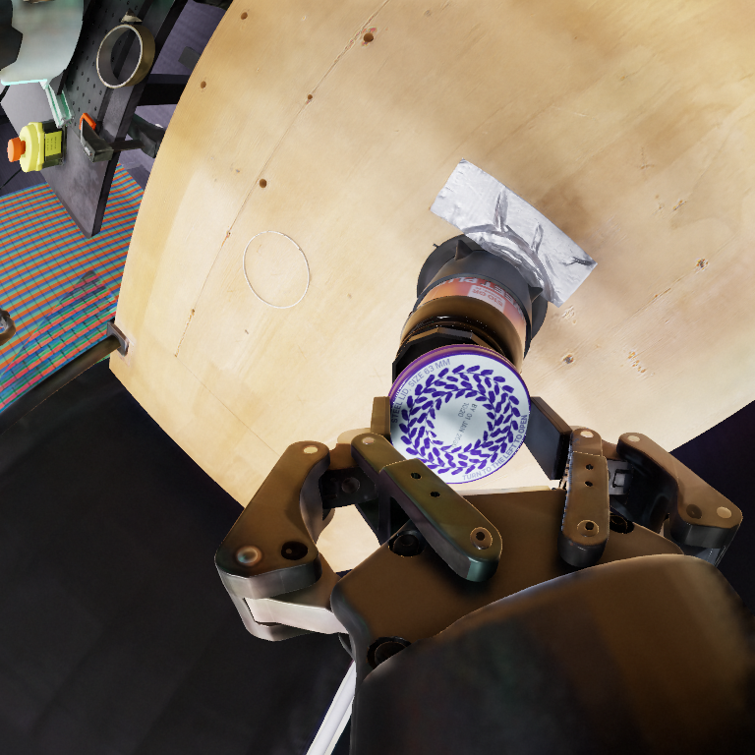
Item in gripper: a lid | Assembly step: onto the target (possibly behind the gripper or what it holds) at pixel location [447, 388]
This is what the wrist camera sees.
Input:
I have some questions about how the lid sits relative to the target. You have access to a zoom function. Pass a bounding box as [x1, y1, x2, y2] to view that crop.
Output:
[340, 260, 610, 530]
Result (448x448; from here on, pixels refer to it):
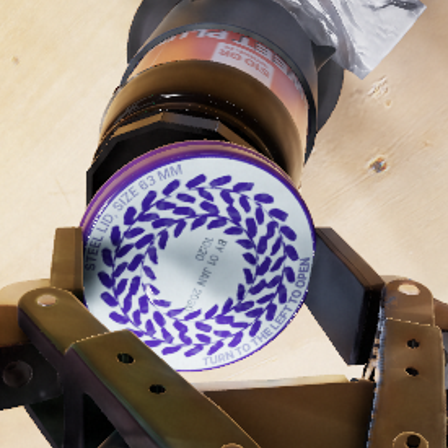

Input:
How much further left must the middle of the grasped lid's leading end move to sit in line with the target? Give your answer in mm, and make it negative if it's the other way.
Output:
9.2

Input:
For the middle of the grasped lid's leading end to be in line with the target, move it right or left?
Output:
Left
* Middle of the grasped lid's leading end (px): [195, 258]
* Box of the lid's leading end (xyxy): [73, 139, 311, 359]
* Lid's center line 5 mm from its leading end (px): [199, 266]
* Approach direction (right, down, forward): [0.37, -0.52, 0.77]
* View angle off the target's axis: 36°

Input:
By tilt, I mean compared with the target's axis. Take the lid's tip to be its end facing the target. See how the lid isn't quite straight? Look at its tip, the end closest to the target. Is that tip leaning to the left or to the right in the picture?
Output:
Left

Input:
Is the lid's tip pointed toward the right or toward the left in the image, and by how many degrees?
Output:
Toward the left, 17°
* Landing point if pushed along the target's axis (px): [206, 225]
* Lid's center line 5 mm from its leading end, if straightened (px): [192, 269]
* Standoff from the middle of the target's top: 16.5 mm

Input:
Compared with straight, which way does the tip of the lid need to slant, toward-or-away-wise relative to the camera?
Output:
Toward the camera

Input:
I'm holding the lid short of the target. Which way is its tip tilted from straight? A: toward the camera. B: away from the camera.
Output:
B
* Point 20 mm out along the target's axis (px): [161, 253]
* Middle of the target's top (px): [178, 213]
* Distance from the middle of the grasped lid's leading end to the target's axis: 9.2 mm
